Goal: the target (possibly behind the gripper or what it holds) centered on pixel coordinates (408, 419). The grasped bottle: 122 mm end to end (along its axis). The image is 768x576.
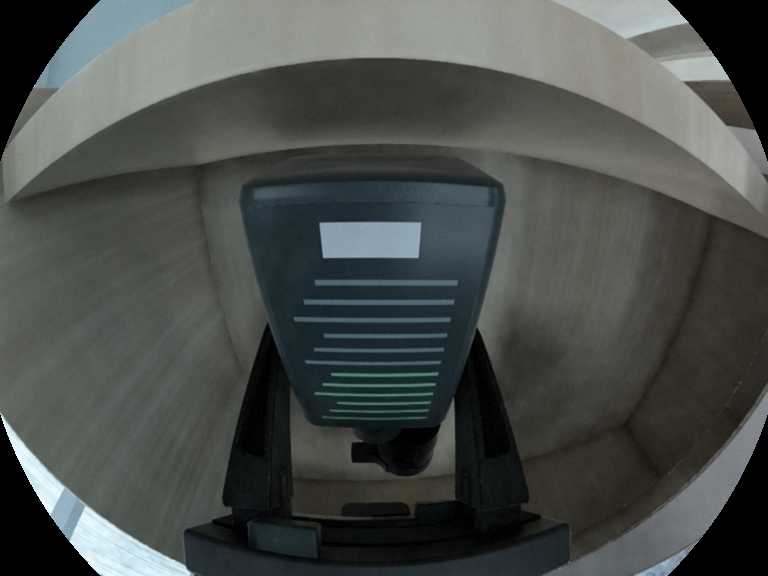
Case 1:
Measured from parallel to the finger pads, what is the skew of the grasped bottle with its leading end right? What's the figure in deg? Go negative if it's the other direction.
1

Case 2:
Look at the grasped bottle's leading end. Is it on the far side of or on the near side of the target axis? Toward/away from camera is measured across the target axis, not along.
Near side

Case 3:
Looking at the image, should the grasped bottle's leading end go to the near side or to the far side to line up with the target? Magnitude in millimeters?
Far side, 3 mm

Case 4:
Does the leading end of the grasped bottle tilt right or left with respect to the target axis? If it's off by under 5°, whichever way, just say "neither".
neither

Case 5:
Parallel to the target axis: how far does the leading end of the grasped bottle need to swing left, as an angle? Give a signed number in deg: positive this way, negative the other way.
-2

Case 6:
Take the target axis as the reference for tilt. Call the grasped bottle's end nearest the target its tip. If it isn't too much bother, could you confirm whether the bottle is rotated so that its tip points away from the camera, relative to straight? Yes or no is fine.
Yes

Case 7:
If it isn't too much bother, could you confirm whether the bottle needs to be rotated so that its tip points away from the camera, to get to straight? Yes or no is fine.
No
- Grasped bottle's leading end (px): [375, 417]
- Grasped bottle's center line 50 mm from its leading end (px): [374, 356]
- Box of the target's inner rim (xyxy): [379, 398, 437, 442]
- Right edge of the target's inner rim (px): [437, 418]
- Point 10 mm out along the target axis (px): [409, 407]
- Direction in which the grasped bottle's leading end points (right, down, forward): [-0.01, 0.82, 0.57]
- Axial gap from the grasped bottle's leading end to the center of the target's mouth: 5 mm
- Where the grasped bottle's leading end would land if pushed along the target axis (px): [376, 423]
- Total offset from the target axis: 18 mm
